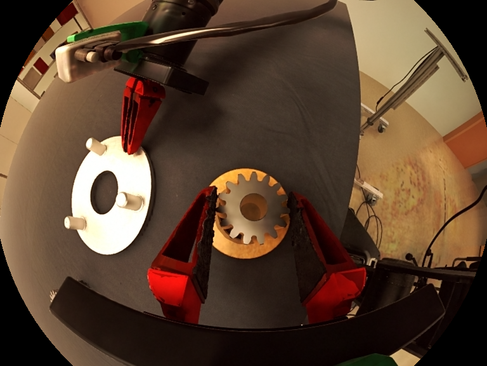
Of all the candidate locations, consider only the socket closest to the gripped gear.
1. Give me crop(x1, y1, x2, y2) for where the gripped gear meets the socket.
crop(190, 170, 310, 290)
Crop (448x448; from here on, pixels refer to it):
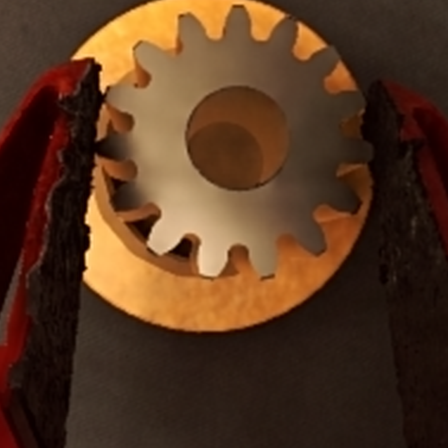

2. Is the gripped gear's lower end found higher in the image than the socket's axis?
no

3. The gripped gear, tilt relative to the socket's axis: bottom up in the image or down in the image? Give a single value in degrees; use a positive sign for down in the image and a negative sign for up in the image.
+4

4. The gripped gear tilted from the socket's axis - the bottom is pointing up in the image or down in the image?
down

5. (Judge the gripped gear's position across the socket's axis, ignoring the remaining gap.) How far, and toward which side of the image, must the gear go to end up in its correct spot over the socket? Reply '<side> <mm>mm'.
left 3.1mm

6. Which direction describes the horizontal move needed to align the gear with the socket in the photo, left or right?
Left

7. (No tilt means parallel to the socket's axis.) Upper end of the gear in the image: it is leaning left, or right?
right

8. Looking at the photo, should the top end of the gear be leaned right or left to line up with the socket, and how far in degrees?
Left, 4°

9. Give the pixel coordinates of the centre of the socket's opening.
[206, 159]

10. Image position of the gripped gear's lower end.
[223, 162]

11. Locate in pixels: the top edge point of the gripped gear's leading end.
[221, 52]

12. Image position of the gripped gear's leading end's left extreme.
[108, 160]

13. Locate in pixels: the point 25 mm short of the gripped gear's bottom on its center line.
[238, 137]

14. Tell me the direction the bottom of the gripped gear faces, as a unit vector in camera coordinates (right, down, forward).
[-0.06, 0.31, 0.95]

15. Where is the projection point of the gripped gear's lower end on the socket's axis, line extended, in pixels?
[206, 153]

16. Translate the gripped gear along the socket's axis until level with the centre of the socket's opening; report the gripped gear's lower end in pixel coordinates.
[220, 166]
